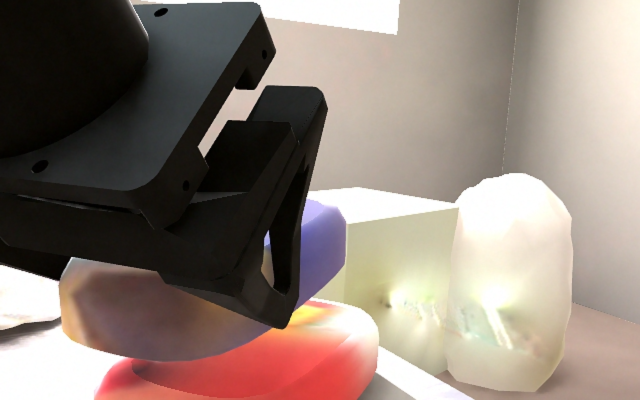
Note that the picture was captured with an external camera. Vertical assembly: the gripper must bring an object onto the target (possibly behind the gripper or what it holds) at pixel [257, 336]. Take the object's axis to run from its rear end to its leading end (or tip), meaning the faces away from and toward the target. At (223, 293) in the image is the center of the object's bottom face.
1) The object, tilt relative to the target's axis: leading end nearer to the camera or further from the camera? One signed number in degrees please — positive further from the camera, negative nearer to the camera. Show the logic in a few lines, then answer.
Leading end at (223, 293)
10 mm back along its center line: (222, 269)
If it were straight, that would be at (224, 269)
The difference has a component of 0.5 px nearer to the camera
At about 0.67 px/mm, that's 0.5 / 0.67 = 0.7 mm
Its rear end leans asin(0.7 / 10) = 4° that way, so its leading end points further from the camera
So: 4
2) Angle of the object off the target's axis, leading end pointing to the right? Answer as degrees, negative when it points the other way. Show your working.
Leading end at (223, 293)
10 mm back along its center line: (222, 269)
If it were straight, that would be at (224, 269)
The difference has a component of 1.6 px to the left
At about 2.58 px/mm, that's 1.6 / 2.58 = 0.6 mm
Its rear end leans asin(0.6 / 10) = 3° that way, so its leading end points to the right
So: 3
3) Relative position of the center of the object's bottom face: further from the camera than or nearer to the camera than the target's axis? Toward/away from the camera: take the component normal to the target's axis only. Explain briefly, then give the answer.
Leading end at (223, 293), target at (257, 336)
Gap along the axis ≈ 27.0 mm
Pushed straight on, it lands at (221, 359)
Its miss has a component of 22.9 px nearer to the camera
Scale that way ≈ 0.89 px/mm
Offset = 22.9 / 0.89 = 25.7 mm
So: nearer
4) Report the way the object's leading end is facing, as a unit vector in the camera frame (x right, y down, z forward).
[-0.01, 0.97, 0.23]
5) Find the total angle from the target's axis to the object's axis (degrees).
6°
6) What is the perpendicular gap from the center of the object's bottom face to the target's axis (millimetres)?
29.6 mm
